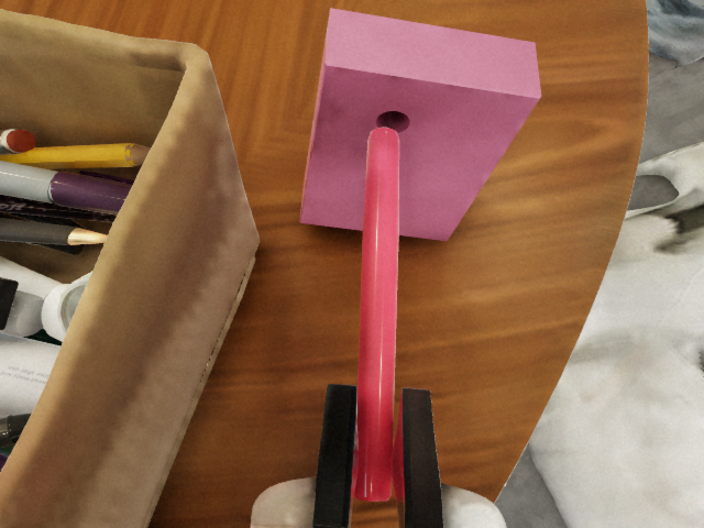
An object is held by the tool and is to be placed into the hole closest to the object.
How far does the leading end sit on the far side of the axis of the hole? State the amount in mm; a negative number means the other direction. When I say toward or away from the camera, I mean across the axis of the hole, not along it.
-8.8
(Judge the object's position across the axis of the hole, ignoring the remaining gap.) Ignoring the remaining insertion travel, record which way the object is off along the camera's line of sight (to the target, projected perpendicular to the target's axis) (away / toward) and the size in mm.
Toward, 8.8 mm
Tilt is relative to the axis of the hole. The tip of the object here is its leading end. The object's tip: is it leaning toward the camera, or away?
toward
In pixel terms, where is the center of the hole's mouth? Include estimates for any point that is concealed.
(392, 122)
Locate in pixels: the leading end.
(384, 131)
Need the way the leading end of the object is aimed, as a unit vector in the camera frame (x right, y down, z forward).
[0.04, -0.96, 0.27]
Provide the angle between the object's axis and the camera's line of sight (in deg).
62°
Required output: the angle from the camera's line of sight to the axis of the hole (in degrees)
50°
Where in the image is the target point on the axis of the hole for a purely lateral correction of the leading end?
(392, 150)
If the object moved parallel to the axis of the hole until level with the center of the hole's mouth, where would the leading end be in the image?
(384, 102)
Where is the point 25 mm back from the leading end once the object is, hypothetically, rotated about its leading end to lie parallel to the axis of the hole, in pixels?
(381, 206)
